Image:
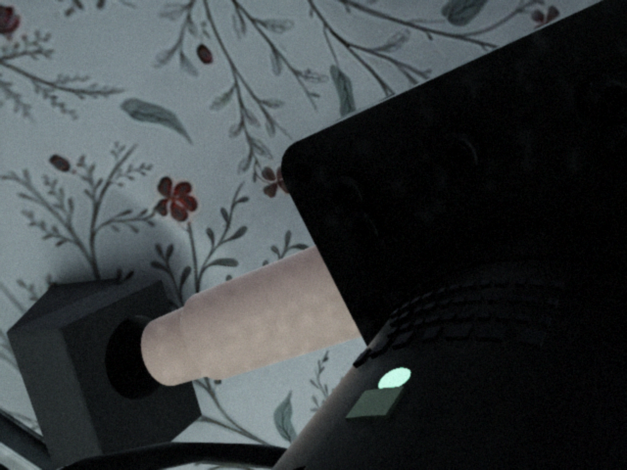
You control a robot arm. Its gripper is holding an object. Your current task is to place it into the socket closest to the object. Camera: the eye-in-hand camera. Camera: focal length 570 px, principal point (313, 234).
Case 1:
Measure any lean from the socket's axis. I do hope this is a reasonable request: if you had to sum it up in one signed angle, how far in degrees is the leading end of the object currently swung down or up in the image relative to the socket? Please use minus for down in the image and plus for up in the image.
-14°
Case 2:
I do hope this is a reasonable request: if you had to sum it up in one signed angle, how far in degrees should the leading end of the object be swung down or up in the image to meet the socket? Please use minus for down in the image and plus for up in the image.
+14°
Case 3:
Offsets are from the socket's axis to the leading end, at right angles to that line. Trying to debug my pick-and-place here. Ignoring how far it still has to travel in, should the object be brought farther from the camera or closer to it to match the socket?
Farther
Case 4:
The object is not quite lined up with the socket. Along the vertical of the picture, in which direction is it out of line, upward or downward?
Upward
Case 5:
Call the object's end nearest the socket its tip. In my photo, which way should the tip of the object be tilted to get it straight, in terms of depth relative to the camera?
Away from the camera
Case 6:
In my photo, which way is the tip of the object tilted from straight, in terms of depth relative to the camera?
Toward the camera
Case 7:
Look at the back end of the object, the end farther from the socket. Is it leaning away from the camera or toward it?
Away
